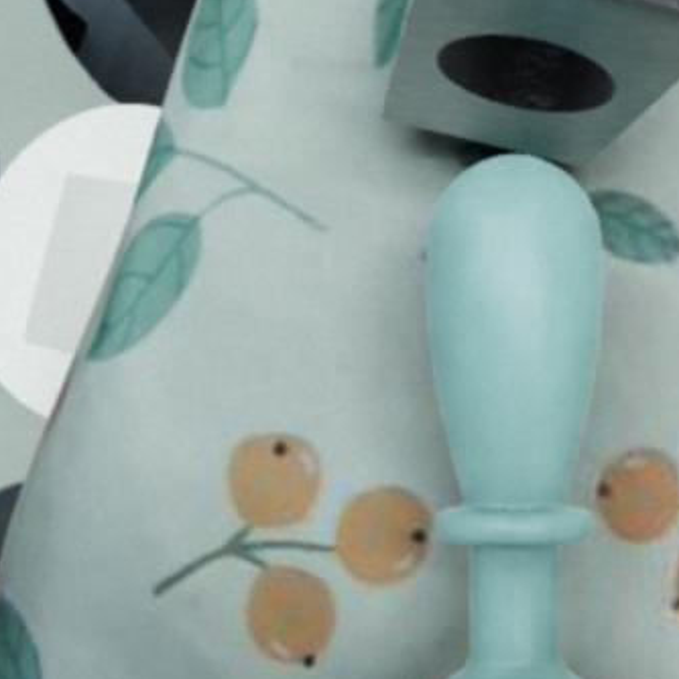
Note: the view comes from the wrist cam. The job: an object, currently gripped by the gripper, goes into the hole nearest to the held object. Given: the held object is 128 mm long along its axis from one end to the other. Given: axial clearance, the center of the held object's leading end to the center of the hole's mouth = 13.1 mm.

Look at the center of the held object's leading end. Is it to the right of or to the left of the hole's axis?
Right
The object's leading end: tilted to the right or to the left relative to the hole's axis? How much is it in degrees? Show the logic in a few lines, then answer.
Leading end at (514, 158)
50 mm back along its center line: (513, 427)
If it were straight, that would be at (464, 423)
The difference has a component of 49.0 px to the right
At about 5.64 px/mm, that's 49.0 / 5.64 = 8.7 mm
Its back end leans asin(8.7 / 50) = 10° that way, so its leading end points to the left
=> Left, 10°
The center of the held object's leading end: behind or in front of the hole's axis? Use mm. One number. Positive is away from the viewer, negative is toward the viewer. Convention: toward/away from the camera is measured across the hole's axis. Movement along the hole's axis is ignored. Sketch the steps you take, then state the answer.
Leading end at (514, 158), hole at (525, 76)
Gap along the axis ≈ 13.1 mm
Pushed straight in, it lands at (527, 95)
Its miss has a component of 18.5 px away from the viewer
Scale that way ≈ 2.12 px/mm
Offset = 18.5 / 2.12 = 8.7 mm
=> 8.7
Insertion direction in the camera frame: [0.18, -0.98, 0.13]
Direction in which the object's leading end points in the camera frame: [0.01, -0.99, 0.13]
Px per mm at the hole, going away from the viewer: 2.2
